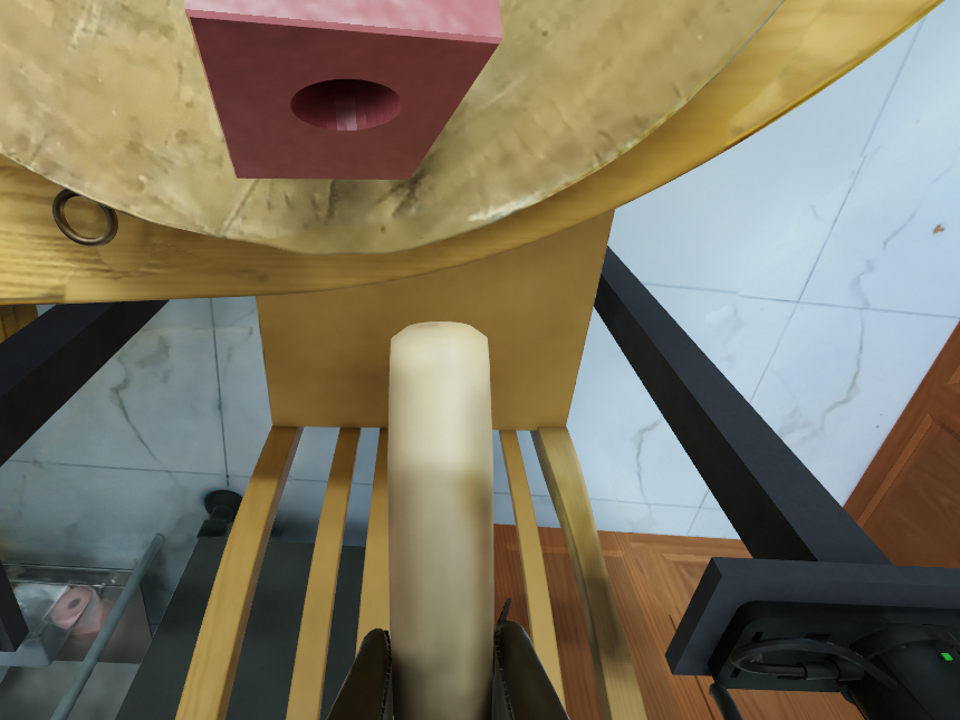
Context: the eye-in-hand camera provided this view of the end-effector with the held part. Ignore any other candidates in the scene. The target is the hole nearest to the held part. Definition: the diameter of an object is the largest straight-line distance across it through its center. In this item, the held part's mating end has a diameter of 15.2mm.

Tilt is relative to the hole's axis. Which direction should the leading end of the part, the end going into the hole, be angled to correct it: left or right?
left
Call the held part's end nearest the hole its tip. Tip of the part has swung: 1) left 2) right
2
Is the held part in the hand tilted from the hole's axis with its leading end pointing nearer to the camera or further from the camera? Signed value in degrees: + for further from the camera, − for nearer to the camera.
-14
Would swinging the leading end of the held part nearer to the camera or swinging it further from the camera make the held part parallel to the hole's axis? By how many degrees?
further, 14 deg
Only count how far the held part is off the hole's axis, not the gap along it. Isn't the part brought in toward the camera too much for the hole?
Yes
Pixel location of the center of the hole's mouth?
(347, 107)
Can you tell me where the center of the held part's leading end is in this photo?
(439, 325)
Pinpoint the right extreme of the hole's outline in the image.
(402, 104)
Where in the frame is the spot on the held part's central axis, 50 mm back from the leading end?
(441, 640)
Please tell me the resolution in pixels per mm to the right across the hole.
6.6
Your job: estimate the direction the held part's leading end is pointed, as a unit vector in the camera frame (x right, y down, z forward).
[-0.01, -0.99, -0.17]
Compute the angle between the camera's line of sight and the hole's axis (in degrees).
64 deg
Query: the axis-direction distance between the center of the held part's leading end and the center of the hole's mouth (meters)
0.035 m
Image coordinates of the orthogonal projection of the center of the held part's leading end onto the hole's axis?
(363, 333)
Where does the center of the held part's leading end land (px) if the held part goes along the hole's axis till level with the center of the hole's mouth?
(419, 86)
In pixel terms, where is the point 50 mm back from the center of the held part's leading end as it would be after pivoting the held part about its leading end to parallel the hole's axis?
(470, 703)
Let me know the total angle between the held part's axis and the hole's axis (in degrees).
15 deg
